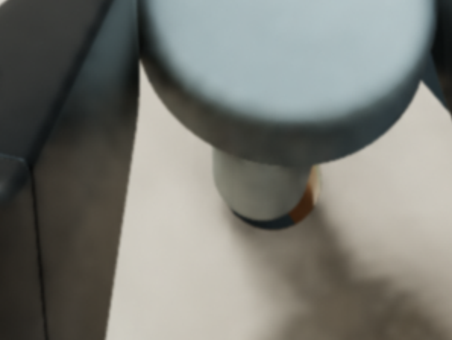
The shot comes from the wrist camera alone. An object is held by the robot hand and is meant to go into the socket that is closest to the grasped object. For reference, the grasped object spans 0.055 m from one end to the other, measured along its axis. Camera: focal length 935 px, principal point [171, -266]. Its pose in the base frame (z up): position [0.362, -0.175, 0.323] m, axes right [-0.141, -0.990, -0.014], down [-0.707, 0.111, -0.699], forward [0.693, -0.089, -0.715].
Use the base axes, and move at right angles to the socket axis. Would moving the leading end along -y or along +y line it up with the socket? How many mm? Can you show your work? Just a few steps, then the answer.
Move right ≈ 1.4 mm, along [-0.36, -0.93, 0.00]
Move farther from the camera ≈ 1.7 mm, along [0.93, -0.36, 0.00]
y: 1.4 × -0.93 + 1.7 × -0.36 = -1.9 mm
Final answer: 1.9 mm -y
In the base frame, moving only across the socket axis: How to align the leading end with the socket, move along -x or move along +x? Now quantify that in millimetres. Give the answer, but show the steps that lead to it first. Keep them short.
Move right ≈ 1.4 mm, along [-0.36, -0.93, 0.00]
Move farther from the camera ≈ 1.7 mm, along [0.93, -0.36, 0.00]
x: 1.4 × -0.36 + 1.7 × 0.93 = 1.1 mm
Final answer: 1.1 mm +x
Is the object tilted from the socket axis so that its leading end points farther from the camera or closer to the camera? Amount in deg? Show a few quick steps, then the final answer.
If it were straight, the object would be seen about 20° from end-on
It's seen about 21° from end-on
Its upper end leans 21 - 20 = 1° farther from the camera, so its leading end points closer to the camera
Final answer: 1° closer
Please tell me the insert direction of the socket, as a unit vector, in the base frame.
[0.00, 0.00, -1.00]
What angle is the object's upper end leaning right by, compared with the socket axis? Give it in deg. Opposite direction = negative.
0
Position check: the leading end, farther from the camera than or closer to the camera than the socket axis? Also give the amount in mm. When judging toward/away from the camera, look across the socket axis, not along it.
1.7 mm closer
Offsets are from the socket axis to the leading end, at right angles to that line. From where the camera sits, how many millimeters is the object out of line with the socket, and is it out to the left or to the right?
1.4 mm, to the left
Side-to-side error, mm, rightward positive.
-1.4 mm
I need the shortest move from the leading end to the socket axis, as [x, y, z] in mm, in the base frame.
[1.1, -2.0, 0.0]
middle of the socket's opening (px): [269, 173]
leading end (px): [259, 170]
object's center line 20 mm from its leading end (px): [267, 112]
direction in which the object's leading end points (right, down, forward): [0.02, 0.71, 0.70]
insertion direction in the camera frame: [0.01, 0.70, 0.72]
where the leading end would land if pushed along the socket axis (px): [258, 183]
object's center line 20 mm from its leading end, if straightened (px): [268, 115]
